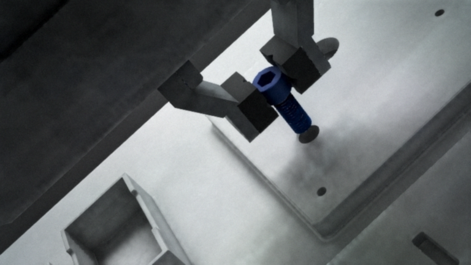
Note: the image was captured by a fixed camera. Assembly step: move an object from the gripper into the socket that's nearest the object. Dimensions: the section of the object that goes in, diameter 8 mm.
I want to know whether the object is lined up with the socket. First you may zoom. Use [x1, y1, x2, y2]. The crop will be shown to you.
[240, 70, 350, 180]
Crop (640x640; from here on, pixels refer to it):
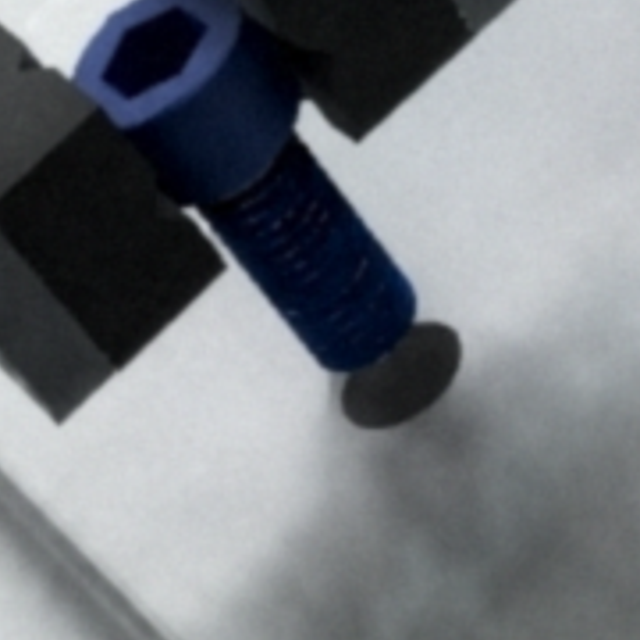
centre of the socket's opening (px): (400, 374)
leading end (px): (367, 327)
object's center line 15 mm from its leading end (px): (257, 185)
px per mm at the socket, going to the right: 15.2
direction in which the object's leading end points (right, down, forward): [0.53, 0.60, 0.60]
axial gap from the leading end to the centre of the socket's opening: 2.2 mm
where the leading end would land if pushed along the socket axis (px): (383, 348)
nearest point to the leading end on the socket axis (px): (383, 352)
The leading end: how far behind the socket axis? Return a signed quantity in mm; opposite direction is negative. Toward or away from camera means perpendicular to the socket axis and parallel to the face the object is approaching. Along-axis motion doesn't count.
3.4
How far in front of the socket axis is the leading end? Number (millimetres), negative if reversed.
-3.4
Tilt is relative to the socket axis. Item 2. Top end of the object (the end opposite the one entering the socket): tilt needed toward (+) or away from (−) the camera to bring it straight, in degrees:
-4°
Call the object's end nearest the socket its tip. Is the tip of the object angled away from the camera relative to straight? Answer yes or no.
yes
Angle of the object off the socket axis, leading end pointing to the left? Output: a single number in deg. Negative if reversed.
0
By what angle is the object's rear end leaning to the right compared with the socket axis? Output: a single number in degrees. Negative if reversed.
0
